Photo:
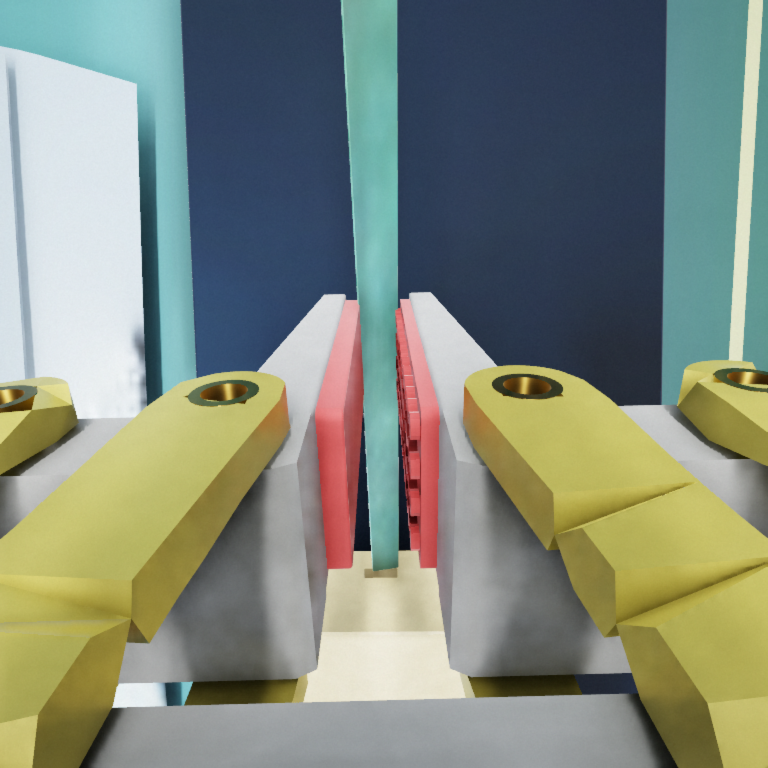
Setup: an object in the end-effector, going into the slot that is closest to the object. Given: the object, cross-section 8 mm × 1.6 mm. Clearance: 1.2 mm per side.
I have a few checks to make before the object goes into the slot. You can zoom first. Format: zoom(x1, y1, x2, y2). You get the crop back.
zoom(340, 490, 440, 590)
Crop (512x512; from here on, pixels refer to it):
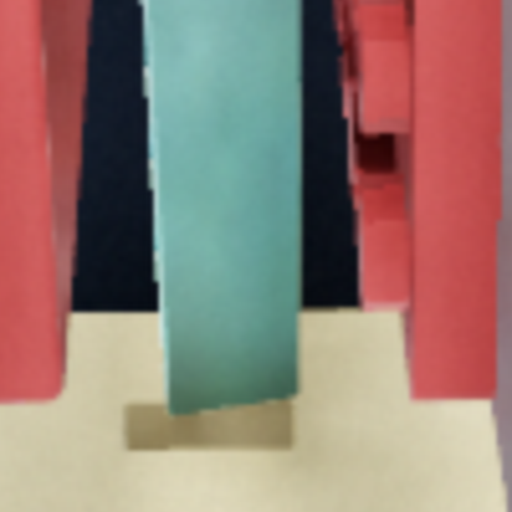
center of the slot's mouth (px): (208, 425)
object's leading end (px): (232, 396)
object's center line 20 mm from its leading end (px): (226, 183)
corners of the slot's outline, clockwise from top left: (123, 402), (294, 401), (294, 448), (120, 450)
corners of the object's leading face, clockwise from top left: (164, 395), (295, 375), (300, 398), (167, 418)
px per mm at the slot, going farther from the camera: 11.9
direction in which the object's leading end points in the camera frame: [0.02, 0.80, 0.60]
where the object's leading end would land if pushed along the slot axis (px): (233, 433)
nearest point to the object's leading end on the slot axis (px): (206, 388)
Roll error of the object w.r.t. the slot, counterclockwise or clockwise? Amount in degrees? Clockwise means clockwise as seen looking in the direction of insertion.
10 degrees counterclockwise
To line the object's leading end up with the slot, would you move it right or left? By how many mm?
1.5 mm left
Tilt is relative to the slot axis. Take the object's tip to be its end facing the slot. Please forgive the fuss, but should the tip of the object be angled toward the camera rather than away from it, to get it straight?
Yes
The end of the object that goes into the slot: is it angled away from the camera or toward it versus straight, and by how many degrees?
Away from the camera, 15°
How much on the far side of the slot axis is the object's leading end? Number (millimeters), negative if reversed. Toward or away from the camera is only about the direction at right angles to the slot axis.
-0.8
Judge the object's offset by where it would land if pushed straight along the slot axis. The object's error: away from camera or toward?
Toward the camera.
